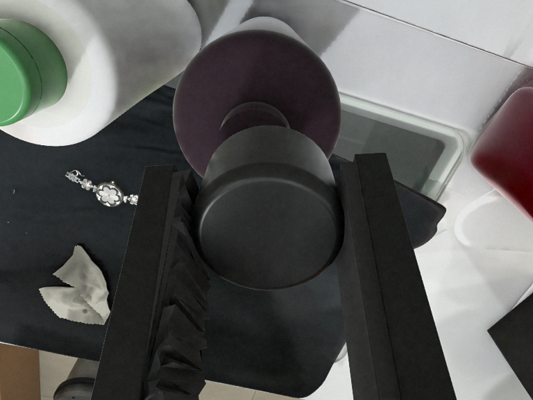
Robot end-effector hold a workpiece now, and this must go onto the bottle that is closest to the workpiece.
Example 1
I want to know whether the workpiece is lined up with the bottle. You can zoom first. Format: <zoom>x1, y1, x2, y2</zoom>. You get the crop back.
<zoom>150, 80, 340, 270</zoom>
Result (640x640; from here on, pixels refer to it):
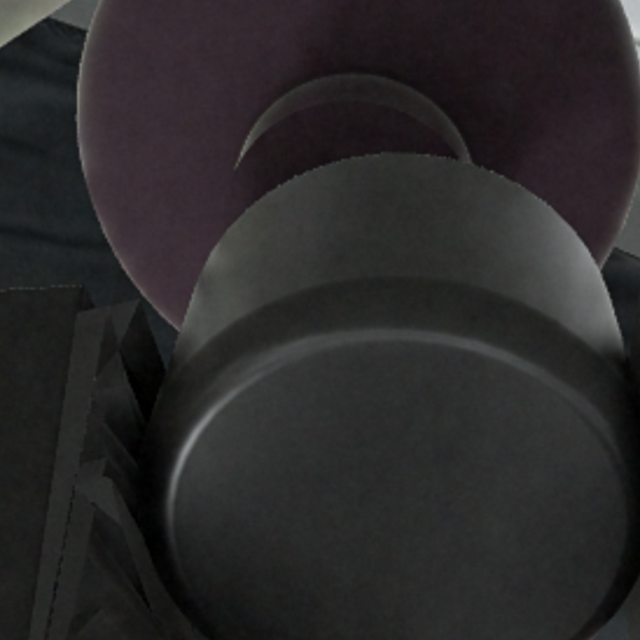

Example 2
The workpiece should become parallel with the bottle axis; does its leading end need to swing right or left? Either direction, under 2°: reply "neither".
neither

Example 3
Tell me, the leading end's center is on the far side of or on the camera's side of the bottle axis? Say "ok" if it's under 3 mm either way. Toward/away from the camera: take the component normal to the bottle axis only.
ok

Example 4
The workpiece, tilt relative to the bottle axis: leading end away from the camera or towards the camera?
towards

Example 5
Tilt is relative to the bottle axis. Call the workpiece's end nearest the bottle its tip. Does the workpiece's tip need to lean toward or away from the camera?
It needs to lean away from the camera.
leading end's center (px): [400, 355]
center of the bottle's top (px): [351, 230]
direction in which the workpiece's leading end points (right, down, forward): [0.02, -0.53, 0.85]
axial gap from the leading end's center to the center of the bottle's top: 28.8 mm
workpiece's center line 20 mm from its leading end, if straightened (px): [398, 492]
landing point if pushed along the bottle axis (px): [402, 226]
